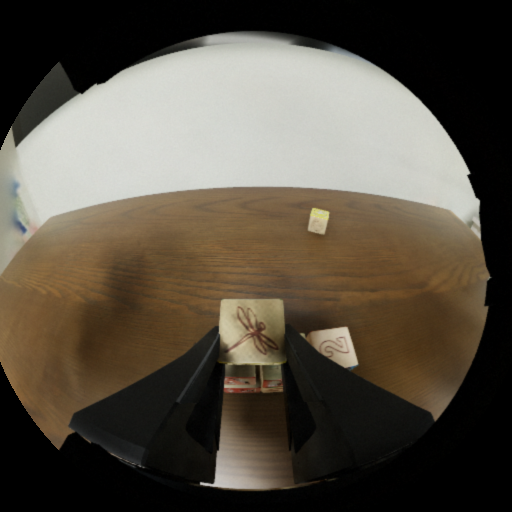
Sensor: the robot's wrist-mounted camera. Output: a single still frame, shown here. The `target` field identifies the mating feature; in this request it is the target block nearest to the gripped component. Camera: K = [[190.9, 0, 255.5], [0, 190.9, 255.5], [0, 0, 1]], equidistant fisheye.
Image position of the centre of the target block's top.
(230, 354)
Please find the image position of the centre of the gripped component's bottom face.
(253, 340)
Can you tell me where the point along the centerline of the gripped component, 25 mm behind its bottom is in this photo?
(252, 332)
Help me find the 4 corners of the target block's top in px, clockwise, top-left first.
(210, 332), (254, 332), (254, 377), (205, 375)
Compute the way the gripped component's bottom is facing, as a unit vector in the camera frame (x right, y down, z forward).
[0.01, 0.56, 0.83]
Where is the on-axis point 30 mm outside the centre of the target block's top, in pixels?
(223, 335)
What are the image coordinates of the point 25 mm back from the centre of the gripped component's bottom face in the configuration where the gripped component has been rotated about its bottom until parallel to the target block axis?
(252, 320)
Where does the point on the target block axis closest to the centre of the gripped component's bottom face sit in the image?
(228, 349)
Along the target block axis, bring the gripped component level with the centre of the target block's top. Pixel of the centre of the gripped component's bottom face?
(253, 345)
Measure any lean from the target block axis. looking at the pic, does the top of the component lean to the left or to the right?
left
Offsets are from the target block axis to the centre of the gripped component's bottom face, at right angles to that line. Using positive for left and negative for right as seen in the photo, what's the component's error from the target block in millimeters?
-15.0 mm
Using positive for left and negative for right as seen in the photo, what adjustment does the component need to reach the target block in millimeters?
+15.0 mm
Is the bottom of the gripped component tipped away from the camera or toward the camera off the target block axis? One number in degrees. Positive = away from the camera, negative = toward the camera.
13
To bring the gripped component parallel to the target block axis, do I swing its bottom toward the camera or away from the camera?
toward
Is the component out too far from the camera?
Yes
